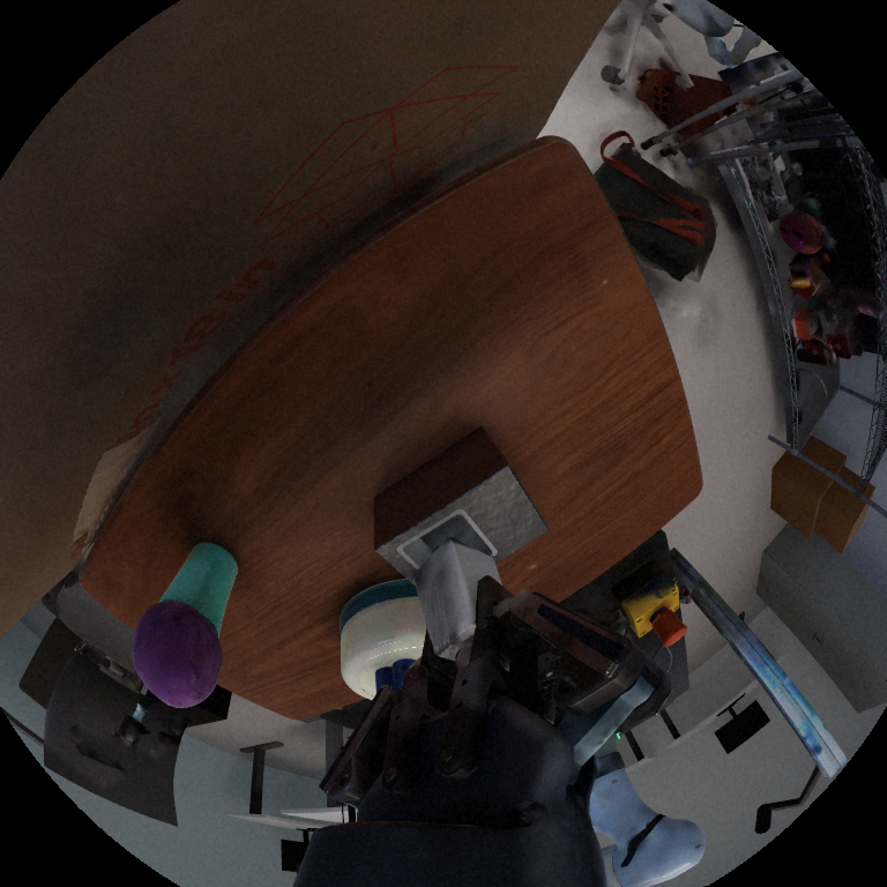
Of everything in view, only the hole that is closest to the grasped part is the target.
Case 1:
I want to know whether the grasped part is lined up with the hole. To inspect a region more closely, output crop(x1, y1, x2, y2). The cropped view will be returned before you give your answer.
crop(390, 500, 590, 700)
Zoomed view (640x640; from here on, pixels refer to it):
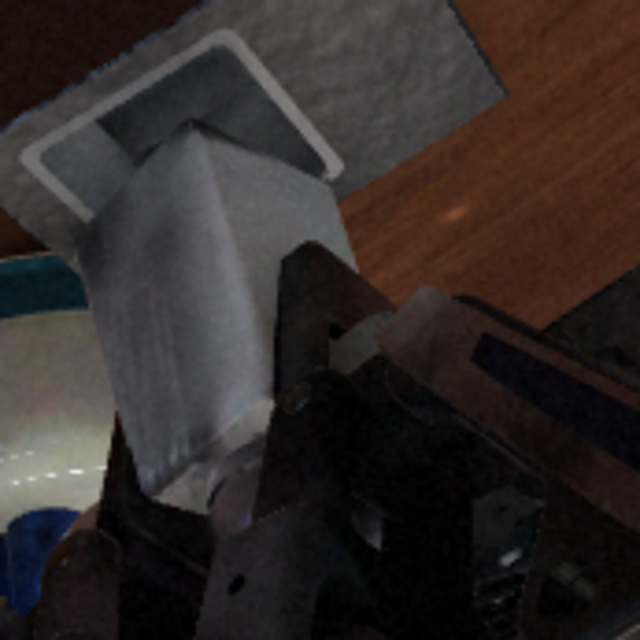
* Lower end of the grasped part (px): (202, 212)
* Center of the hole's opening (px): (187, 165)
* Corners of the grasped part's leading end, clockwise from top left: (187, 110), (333, 183), (214, 299), (67, 239)
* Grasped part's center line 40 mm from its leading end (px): (252, 383)
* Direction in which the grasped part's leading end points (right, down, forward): [-0.17, -0.40, 0.90]
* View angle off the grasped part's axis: 45°
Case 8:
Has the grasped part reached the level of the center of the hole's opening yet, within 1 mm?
Yes
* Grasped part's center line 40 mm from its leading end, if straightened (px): (251, 385)
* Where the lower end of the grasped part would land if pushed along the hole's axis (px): (201, 209)
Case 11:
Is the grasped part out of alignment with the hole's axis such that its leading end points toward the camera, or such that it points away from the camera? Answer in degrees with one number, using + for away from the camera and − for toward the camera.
1
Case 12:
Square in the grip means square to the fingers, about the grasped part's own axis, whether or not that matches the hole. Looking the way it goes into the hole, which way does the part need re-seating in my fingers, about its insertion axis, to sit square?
Clockwise
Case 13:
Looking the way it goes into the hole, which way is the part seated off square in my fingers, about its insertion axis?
Counterclockwise
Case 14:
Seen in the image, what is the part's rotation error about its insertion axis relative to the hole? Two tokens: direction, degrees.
anticlockwise 19
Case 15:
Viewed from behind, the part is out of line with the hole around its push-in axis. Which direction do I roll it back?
Clockwise
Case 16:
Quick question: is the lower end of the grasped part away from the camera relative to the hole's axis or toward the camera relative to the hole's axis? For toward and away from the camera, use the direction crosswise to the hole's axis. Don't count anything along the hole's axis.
Away
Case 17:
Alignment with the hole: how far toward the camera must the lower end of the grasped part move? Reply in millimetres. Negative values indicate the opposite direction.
11.7
